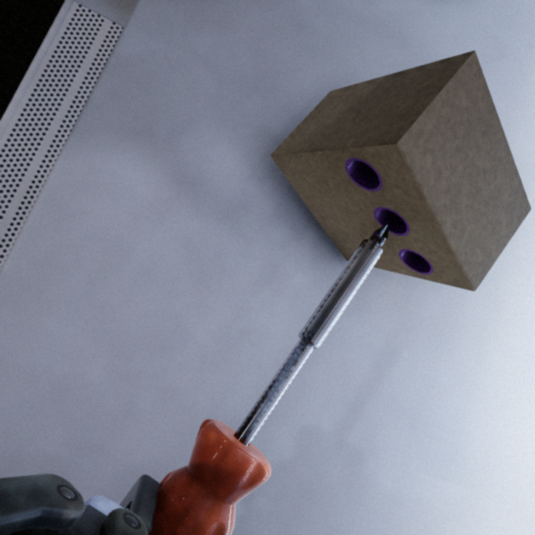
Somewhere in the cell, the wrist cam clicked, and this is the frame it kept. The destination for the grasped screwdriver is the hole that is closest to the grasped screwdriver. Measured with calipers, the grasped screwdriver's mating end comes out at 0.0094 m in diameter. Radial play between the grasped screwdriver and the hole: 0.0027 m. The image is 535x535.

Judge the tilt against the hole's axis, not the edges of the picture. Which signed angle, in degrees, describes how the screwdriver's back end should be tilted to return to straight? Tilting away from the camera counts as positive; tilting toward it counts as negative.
-2°

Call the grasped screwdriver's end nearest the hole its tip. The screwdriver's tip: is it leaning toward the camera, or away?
toward

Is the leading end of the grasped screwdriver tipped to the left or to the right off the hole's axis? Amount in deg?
left, 4 degrees

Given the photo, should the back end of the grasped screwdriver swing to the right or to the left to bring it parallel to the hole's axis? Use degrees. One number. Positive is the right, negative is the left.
-4

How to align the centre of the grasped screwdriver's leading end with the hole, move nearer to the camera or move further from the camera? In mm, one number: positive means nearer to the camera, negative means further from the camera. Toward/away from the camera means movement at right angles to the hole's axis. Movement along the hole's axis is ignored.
-5.5

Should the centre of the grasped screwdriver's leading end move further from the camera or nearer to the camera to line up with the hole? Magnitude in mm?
further, 5.5 mm
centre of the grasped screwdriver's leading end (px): (387, 225)
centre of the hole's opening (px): (391, 221)
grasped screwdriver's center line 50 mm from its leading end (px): (320, 323)
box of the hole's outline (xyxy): [376, 209, 406, 233]
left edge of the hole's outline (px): (377, 211)
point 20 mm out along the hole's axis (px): (364, 255)
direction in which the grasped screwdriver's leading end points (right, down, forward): [0.58, -0.79, 0.21]
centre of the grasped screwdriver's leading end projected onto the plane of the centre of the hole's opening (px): (394, 215)
